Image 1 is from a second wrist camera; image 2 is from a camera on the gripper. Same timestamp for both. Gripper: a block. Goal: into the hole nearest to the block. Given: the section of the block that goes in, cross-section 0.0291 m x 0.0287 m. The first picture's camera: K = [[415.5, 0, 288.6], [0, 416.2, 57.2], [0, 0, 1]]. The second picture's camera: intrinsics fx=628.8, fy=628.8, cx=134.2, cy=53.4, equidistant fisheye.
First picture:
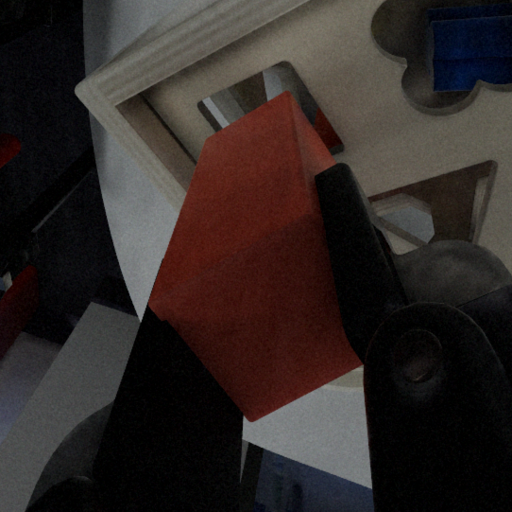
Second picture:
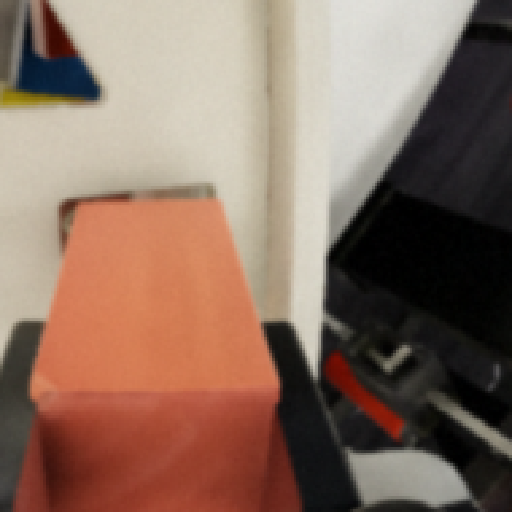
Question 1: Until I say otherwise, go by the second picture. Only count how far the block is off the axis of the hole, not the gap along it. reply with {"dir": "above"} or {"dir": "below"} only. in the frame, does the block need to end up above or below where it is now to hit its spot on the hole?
{"dir": "below"}
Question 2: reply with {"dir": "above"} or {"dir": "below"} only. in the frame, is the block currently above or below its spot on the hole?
{"dir": "above"}
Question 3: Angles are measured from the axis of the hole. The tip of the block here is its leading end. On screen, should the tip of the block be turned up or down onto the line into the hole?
down
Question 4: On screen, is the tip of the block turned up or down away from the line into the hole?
up
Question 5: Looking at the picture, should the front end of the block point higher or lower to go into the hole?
lower
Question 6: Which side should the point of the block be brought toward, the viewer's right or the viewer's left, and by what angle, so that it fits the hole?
The viewer's left, 17°
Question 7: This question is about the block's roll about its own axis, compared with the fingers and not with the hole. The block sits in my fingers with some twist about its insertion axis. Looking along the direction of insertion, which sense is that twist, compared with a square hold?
Counterclockwise
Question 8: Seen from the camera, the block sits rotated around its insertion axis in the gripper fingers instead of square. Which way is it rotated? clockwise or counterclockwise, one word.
counterclockwise
